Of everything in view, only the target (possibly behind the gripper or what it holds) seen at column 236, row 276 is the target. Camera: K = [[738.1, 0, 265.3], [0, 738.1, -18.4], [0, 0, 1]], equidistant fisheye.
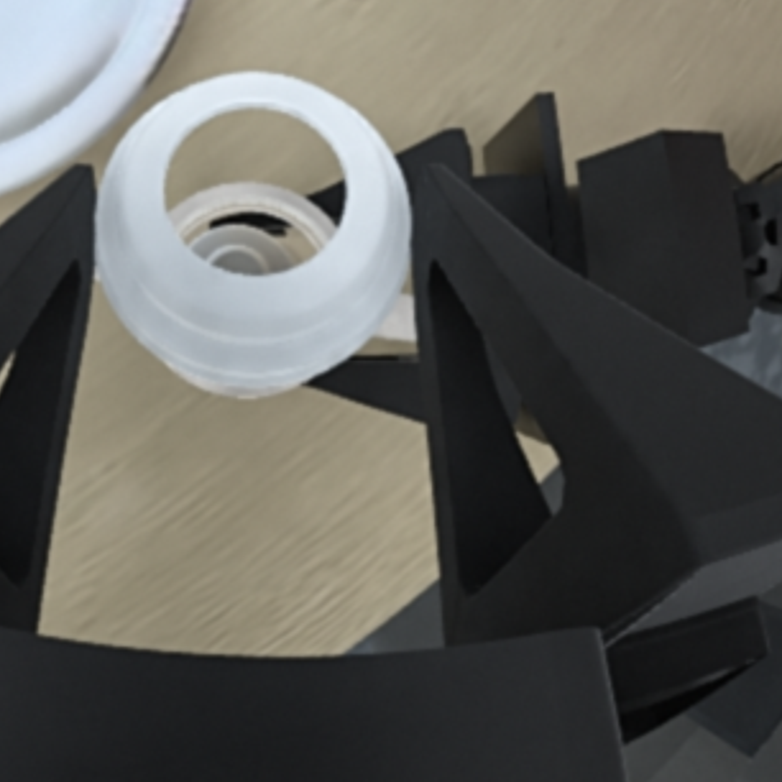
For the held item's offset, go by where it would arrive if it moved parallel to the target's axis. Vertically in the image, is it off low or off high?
High
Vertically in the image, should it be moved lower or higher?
Lower
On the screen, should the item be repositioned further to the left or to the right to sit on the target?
It should be repositioned further to the left.
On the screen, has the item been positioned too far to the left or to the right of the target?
It has been positioned too far to the right.
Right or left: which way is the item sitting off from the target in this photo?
right
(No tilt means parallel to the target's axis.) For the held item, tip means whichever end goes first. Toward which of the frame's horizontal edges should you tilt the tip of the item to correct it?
Toward the top edge
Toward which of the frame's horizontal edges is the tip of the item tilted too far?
Toward the bottom edge
